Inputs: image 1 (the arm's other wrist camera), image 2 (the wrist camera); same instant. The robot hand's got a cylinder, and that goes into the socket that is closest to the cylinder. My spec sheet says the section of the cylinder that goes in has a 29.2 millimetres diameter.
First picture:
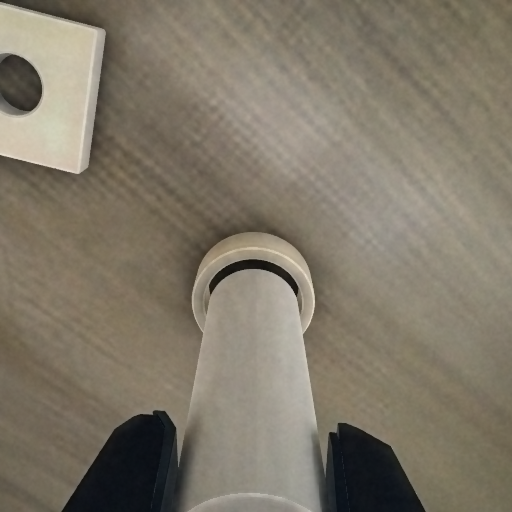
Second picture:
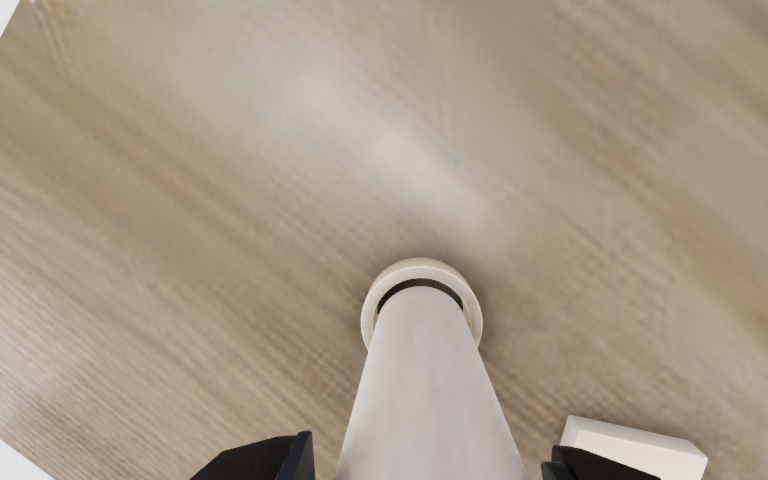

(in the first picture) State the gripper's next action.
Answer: It's lined up and straight, so push it straight in.
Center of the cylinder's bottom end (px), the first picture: x=253, y=309
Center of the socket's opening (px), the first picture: x=253, y=305
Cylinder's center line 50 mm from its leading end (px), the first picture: x=251, y=408
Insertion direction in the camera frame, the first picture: [0.01, -0.38, 0.92]
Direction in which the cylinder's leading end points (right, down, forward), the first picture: [0.01, -0.38, 0.93]
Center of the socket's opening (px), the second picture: x=421, y=326
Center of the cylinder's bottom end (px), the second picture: x=420, y=329
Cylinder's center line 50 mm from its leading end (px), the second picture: x=427, y=434
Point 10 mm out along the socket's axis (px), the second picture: x=422, y=338
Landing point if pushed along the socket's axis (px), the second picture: x=420, y=325
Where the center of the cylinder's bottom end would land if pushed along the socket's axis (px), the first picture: x=253, y=305
